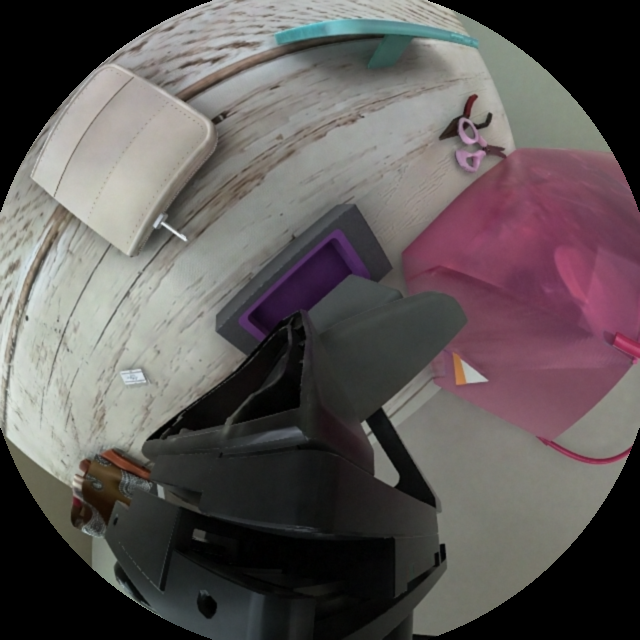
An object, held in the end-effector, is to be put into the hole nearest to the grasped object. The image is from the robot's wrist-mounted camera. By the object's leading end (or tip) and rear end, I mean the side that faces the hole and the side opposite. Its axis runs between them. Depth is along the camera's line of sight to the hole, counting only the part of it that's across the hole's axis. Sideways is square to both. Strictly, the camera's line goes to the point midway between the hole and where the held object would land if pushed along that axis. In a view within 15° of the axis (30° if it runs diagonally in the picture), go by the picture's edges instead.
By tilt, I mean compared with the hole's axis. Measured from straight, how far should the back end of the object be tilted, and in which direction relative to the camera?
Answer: 7°, away from the camera

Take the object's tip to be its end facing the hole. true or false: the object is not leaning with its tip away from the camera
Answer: false

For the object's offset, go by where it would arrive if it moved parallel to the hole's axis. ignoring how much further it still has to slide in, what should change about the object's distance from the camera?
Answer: make it closer

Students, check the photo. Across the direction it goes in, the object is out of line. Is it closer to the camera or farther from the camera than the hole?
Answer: Farther

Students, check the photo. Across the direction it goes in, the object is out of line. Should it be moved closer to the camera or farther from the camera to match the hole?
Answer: Closer

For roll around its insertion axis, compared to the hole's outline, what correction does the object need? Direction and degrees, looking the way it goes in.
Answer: Counterclockwise 2°

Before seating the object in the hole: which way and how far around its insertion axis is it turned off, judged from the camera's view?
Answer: clockwise 2°

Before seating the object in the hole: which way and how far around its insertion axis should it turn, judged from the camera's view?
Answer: counterclockwise 2°
